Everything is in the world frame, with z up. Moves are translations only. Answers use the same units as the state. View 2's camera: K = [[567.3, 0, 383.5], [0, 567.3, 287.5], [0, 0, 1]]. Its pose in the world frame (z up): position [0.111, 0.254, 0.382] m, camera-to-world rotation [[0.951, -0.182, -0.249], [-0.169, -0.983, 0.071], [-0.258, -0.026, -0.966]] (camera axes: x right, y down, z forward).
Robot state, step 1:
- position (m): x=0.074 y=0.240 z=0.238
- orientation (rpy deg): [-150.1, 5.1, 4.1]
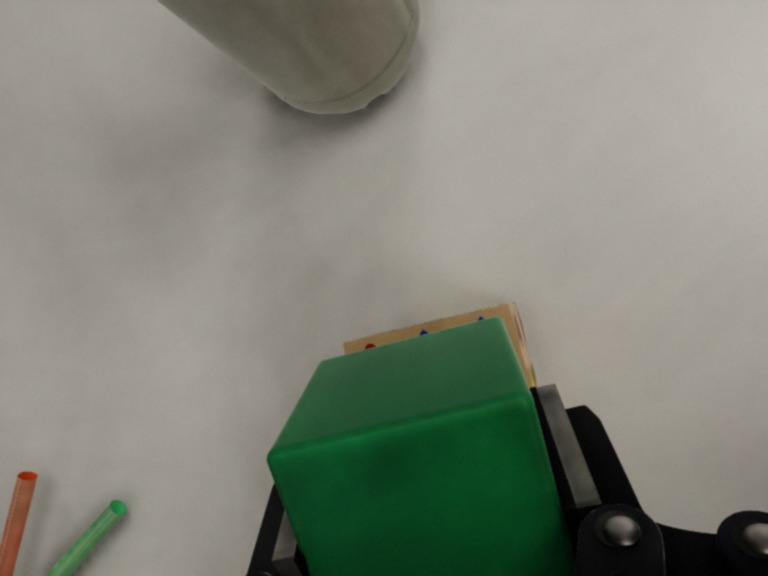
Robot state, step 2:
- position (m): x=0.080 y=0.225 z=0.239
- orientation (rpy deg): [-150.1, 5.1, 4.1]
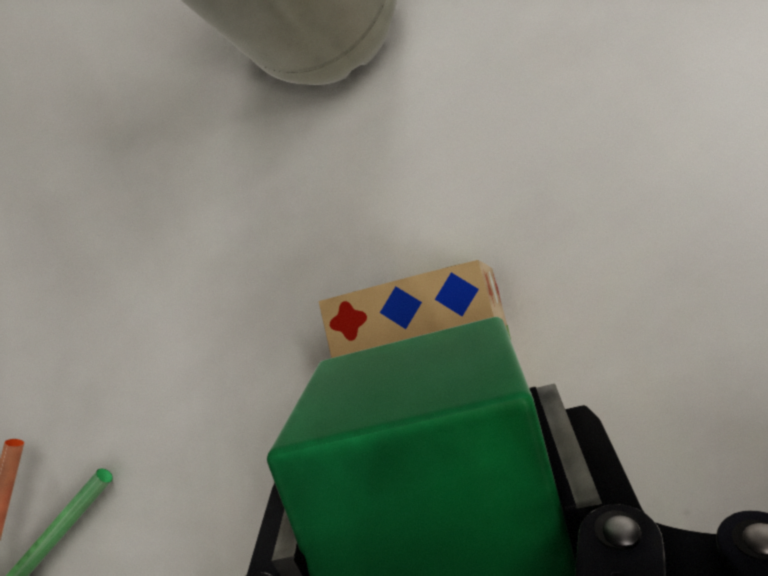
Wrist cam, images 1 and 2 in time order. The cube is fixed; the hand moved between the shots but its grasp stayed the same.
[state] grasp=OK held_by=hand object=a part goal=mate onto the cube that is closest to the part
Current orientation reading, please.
[-150.1, 5.1, 4.1]
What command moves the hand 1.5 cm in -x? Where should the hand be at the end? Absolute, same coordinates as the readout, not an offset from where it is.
x=0.065 y=0.225 z=0.239
